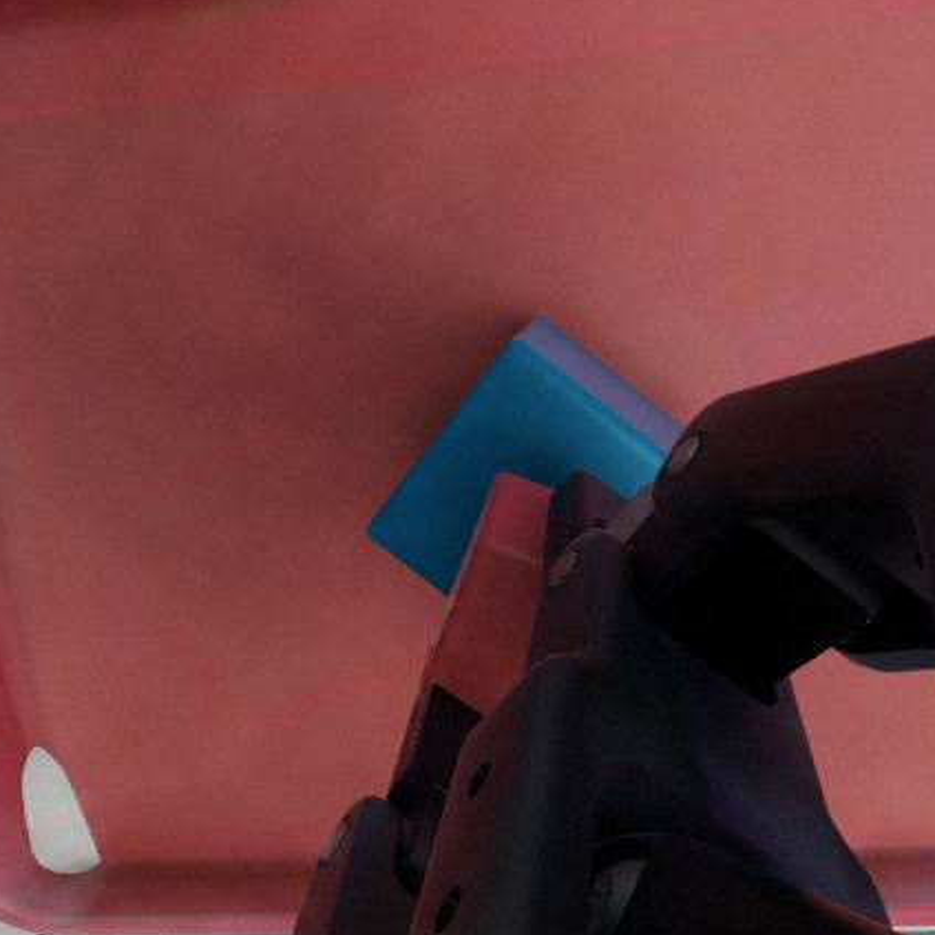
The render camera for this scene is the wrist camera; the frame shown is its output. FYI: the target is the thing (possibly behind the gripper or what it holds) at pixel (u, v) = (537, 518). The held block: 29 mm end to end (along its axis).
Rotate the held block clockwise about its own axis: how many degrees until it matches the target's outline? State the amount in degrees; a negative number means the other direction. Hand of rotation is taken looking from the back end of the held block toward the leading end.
17
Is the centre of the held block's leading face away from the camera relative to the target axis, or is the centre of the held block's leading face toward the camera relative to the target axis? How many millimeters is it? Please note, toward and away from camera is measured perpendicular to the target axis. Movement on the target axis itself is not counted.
Away, 4.5 mm
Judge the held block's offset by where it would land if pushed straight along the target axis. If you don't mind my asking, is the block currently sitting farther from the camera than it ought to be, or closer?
farther
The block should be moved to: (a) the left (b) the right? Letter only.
a
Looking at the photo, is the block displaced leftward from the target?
No
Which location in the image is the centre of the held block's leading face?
(547, 566)
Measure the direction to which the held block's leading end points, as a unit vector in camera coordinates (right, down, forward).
[-0.01, -0.19, 0.98]
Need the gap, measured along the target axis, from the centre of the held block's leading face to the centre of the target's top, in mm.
9.6 mm
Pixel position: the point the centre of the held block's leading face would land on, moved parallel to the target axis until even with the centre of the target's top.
(551, 546)
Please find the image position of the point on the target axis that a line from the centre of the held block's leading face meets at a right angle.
(531, 537)
